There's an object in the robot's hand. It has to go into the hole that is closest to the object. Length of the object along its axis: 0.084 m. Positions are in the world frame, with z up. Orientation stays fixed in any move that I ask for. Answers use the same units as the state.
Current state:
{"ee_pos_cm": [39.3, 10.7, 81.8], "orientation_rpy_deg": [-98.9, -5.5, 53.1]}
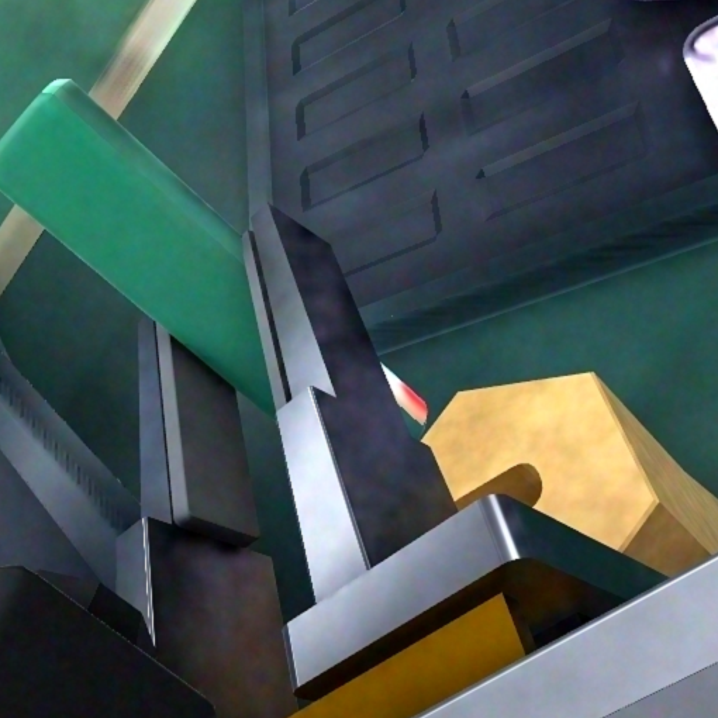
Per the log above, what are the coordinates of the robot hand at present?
[39.3, 10.7, 81.8]
